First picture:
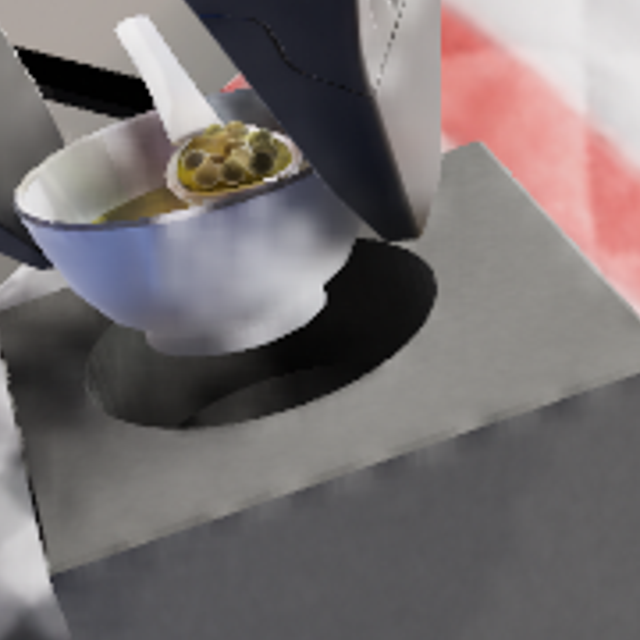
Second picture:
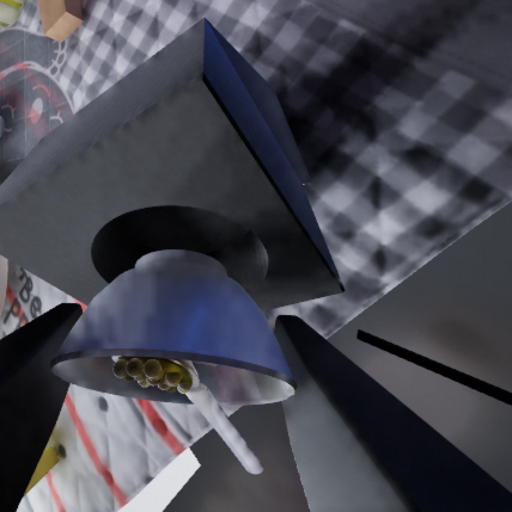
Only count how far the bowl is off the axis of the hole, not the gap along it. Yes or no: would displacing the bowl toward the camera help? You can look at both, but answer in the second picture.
No

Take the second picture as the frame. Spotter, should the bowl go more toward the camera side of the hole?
No

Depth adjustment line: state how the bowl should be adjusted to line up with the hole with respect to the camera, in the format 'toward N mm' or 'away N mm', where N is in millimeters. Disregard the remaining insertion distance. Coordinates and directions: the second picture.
away 2.4 mm

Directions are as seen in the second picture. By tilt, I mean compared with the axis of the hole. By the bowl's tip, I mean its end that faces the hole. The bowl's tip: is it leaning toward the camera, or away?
toward
